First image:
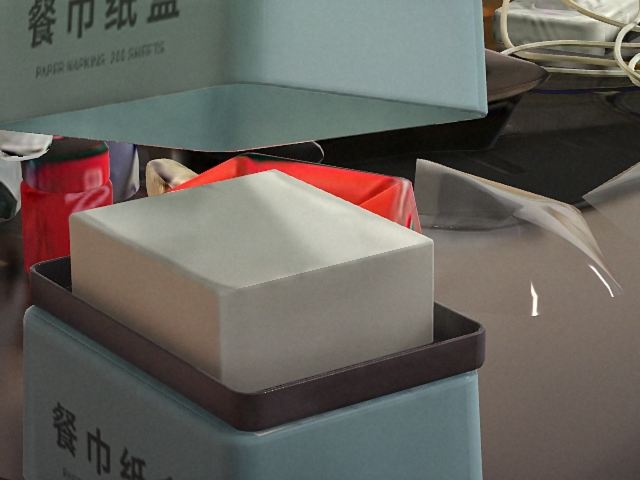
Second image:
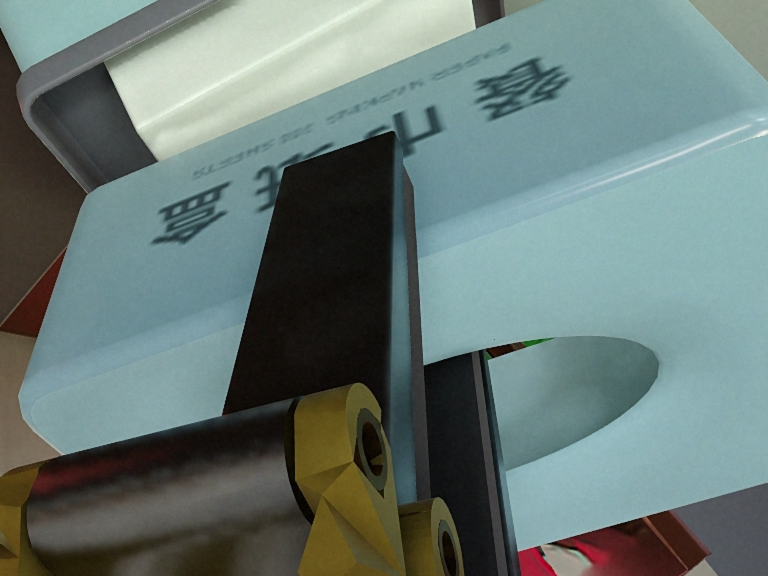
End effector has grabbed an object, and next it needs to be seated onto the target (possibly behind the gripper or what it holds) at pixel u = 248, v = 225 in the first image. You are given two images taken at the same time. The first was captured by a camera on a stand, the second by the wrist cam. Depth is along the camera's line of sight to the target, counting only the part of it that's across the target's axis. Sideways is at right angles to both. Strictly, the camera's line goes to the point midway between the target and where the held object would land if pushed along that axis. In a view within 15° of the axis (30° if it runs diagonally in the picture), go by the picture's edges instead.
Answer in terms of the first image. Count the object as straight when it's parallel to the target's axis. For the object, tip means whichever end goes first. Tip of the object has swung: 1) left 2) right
1
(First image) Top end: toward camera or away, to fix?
toward
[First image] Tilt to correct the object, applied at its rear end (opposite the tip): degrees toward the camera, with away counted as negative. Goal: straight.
24.2°
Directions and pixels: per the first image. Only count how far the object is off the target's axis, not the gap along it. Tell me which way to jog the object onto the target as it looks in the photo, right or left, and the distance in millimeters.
Right, 6.1 millimeters
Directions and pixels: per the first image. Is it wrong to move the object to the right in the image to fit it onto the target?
No
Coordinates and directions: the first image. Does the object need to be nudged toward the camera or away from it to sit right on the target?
Away from it
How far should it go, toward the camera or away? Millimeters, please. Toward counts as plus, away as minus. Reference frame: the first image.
-3.9 mm
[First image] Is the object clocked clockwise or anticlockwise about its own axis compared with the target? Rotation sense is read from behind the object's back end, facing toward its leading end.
anticlockwise
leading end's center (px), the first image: (229, 121)
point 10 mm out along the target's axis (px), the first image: (247, 199)
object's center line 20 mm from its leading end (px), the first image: (230, 65)
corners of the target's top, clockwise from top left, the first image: (66, 212), (275, 167), (436, 238), (216, 293)
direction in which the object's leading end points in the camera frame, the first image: [-0.02, 1.00, -0.08]
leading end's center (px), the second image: (417, 251)
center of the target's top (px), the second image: (351, 157)
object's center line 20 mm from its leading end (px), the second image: (426, 295)
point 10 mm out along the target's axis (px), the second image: (365, 175)
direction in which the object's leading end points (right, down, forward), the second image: [-0.08, -0.64, 0.76]
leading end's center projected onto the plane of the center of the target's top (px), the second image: (357, 172)
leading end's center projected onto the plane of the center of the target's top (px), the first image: (231, 229)
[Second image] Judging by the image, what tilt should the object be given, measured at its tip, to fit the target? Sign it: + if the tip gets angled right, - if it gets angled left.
-15.4°
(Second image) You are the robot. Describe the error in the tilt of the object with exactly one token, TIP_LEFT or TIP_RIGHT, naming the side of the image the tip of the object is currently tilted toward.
TIP_RIGHT
